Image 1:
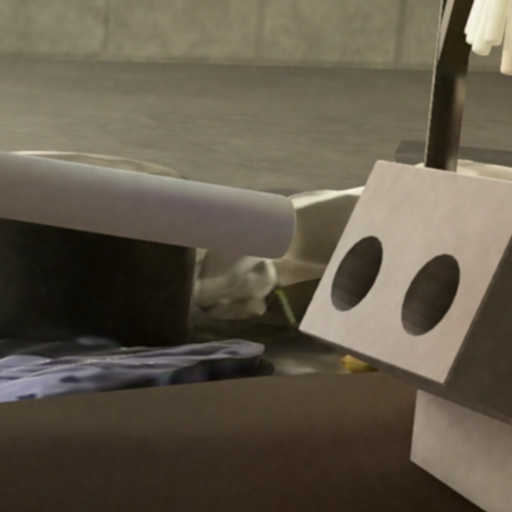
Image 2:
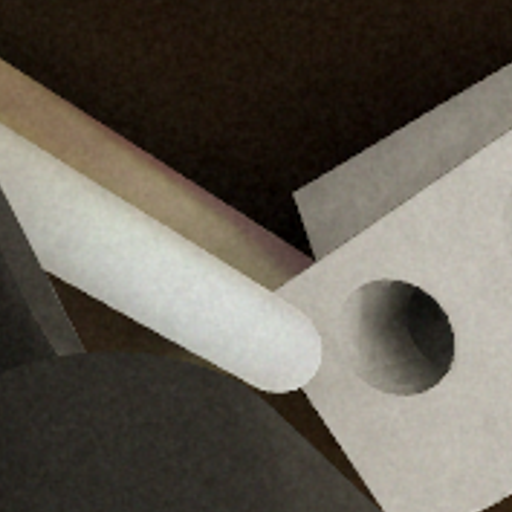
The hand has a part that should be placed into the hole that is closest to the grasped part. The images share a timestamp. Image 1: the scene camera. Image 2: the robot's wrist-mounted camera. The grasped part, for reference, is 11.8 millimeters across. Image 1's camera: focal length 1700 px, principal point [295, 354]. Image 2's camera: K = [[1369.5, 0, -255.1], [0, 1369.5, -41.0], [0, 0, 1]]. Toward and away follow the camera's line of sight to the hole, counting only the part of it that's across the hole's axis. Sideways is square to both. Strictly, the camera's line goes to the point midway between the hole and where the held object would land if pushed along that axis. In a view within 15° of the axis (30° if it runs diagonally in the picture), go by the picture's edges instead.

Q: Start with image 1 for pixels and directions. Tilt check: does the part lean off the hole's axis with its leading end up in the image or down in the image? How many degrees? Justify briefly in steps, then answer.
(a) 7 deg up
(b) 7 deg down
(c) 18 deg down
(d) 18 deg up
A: Leading end at [288, 229]
30 mm back along its center line: [127, 204]
If it were straight, that would be at [150, 156]
The difference has a component of 53.0 px down in the image
At about 5.75 px/mm, that's 53.0 / 5.75 = 9.2 mm
Its rear end leans asin(9.2 / 30) = 18° that way, so its leading end points up in the image
=> d
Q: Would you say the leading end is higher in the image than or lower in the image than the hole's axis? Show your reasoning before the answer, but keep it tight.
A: Leading end at [288, 229], hole at [430, 294]
Gap along the axis ≈ 34.0 mm
Pushed straight in, it lands at [431, 303]
Its miss has a component of 7.5 px down in the image
Scale that way ≈ 5.25 px/mm
Offset = 7.5 / 5.25 = 1.4 mm
=> lower
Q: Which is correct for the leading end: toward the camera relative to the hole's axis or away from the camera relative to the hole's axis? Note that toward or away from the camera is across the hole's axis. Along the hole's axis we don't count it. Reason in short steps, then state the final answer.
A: Image 1: leading end at [288, 229], hole at [430, 294]
Image 2: leading end at [284, 352], hole at [394, 336]
Let g be the gap along the axis, d the offset away from image 1's camera, and s the offset downward in image 1
s ≈ 1.4 mm
In image 1 it looks 28.2 mm out along the axis: 0.86 g + 0.52 d = 28.2
In image 2 it looks 13.9 mm out along the axis: 0.35 g - 0.91 d + 0.2 s = 13.9
Solving: g = 33.9 mm, d = -1.9 mm
=> toward
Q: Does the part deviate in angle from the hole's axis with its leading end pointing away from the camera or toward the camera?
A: toward
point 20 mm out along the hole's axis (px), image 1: [348, 251]
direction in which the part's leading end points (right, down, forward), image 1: [0.94, 0.13, 0.30]
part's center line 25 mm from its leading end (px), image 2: [194, 299]
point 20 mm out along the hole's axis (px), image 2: [342, 347]
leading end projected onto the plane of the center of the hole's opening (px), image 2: [378, 333]
